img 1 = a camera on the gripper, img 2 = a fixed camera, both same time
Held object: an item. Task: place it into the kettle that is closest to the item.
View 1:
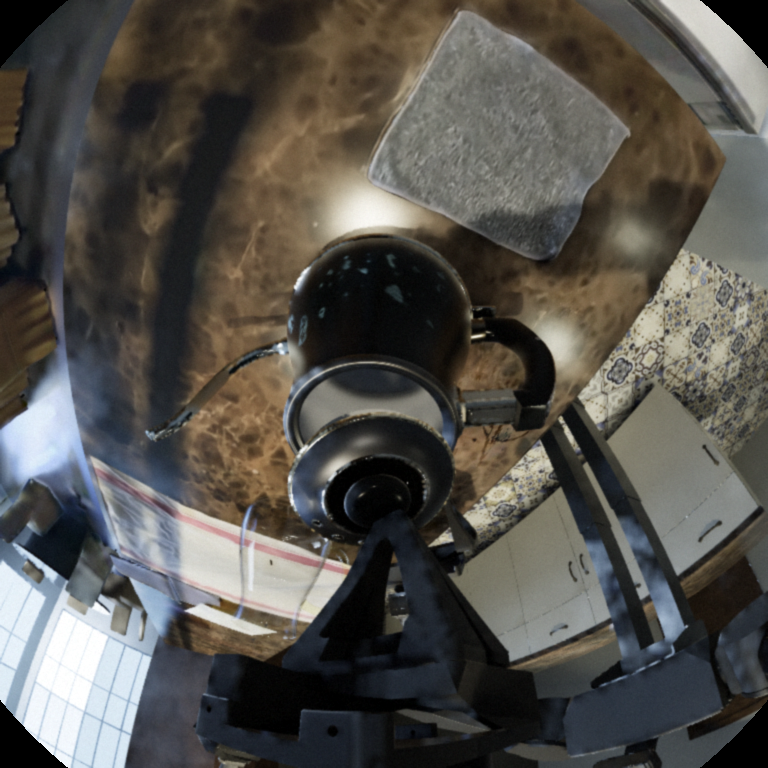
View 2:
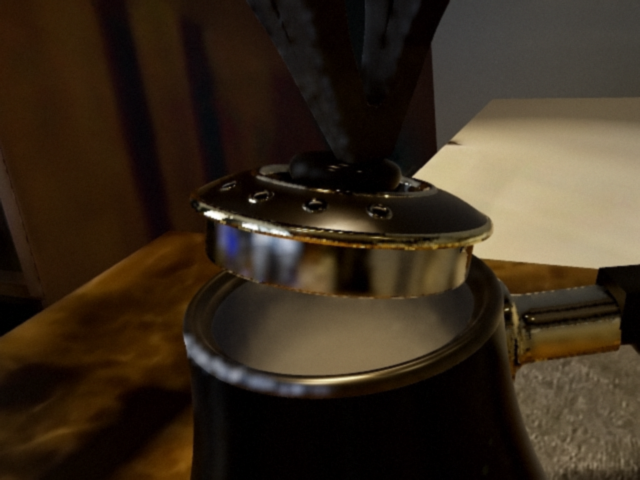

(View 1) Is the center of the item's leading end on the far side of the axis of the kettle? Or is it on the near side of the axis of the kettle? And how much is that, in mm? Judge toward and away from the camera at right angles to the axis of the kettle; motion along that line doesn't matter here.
9.5 mm to the far side

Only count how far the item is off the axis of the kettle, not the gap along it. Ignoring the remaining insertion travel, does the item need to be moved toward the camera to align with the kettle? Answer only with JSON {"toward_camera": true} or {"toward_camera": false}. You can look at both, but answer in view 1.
{"toward_camera": true}

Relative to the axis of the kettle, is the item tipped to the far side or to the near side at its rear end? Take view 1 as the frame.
near side

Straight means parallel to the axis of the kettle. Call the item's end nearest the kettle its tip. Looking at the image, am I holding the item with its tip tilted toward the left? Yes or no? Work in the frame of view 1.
Yes
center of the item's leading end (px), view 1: (369,470)
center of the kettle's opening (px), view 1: (370,437)
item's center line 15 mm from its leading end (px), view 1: (374,489)
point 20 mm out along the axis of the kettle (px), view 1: (367,465)
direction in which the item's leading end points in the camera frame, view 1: [-0.18, -0.38, 0.91]
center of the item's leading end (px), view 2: (336,259)
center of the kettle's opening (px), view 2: (339,291)
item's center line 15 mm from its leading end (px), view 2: (341,205)
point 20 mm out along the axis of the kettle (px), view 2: (332,227)
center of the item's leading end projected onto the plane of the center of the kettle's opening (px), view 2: (341,306)
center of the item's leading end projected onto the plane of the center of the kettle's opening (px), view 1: (371,450)

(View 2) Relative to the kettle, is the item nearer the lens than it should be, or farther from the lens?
Nearer

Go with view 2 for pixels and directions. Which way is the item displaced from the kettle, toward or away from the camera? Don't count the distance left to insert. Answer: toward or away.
toward
